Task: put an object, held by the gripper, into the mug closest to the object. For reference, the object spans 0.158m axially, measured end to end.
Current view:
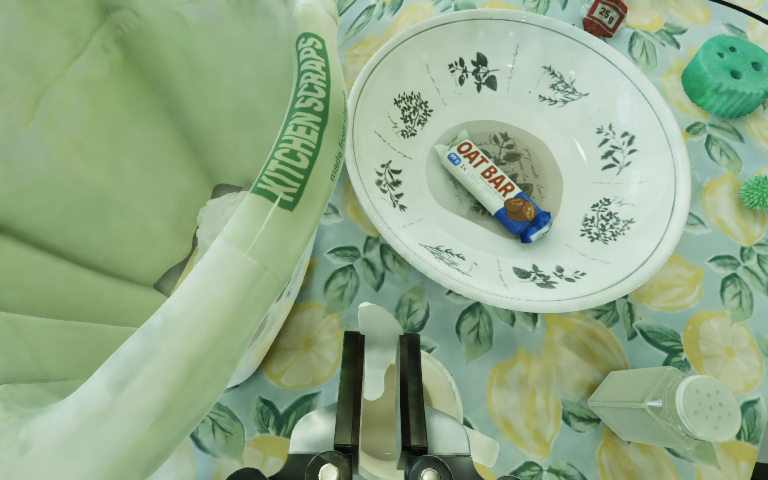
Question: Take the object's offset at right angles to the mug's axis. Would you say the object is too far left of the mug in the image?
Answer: Yes
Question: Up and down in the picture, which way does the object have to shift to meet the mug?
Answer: Down
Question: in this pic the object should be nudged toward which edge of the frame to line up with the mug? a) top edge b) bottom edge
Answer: b
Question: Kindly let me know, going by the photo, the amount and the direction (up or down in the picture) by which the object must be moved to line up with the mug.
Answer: Down, 7 mm
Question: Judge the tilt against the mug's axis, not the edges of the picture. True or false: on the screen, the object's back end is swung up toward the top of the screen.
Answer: True
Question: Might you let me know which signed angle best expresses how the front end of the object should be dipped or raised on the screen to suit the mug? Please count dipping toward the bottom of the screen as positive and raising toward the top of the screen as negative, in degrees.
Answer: -7.8°
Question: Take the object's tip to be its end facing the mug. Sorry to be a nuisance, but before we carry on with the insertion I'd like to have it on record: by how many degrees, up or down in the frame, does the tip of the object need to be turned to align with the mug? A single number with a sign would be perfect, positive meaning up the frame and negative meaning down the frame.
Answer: +7.8°
